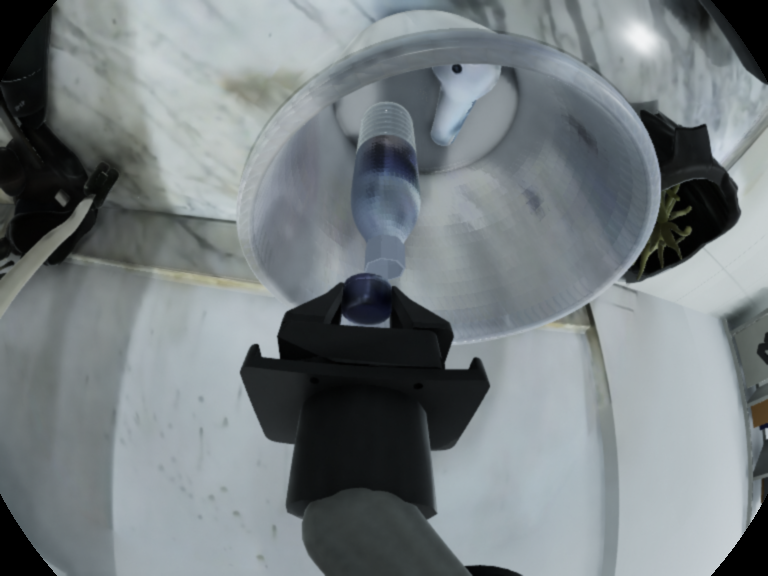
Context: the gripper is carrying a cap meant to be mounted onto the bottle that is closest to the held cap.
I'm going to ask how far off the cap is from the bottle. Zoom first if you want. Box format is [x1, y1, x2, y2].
[310, 200, 450, 340]
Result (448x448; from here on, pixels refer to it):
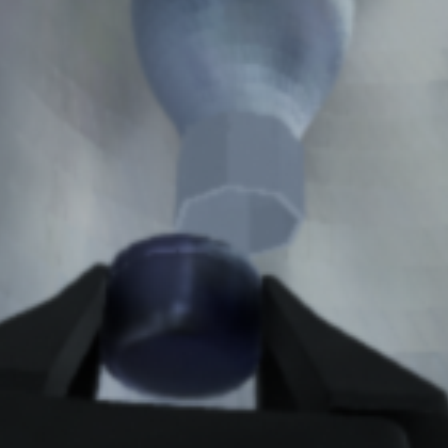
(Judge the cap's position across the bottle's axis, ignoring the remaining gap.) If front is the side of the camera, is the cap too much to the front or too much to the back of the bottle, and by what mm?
Too much to the back, 7.1 mm.
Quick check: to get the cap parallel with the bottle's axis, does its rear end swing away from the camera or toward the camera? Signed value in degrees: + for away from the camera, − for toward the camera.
6
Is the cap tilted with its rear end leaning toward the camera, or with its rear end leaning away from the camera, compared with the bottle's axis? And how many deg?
Toward, 6°
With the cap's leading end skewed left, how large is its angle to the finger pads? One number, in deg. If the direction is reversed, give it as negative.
0
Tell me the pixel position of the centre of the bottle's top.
(239, 223)
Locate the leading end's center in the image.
(184, 275)
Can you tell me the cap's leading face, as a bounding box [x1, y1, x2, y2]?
[109, 228, 259, 316]
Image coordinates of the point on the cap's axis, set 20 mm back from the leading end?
(179, 352)
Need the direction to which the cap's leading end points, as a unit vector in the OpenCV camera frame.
[0.02, -0.81, 0.58]
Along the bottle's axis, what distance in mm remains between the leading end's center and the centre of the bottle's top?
9.4 mm
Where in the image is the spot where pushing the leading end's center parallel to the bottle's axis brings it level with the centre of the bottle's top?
(186, 239)
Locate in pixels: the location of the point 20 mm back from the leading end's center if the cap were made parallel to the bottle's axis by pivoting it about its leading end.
(180, 356)
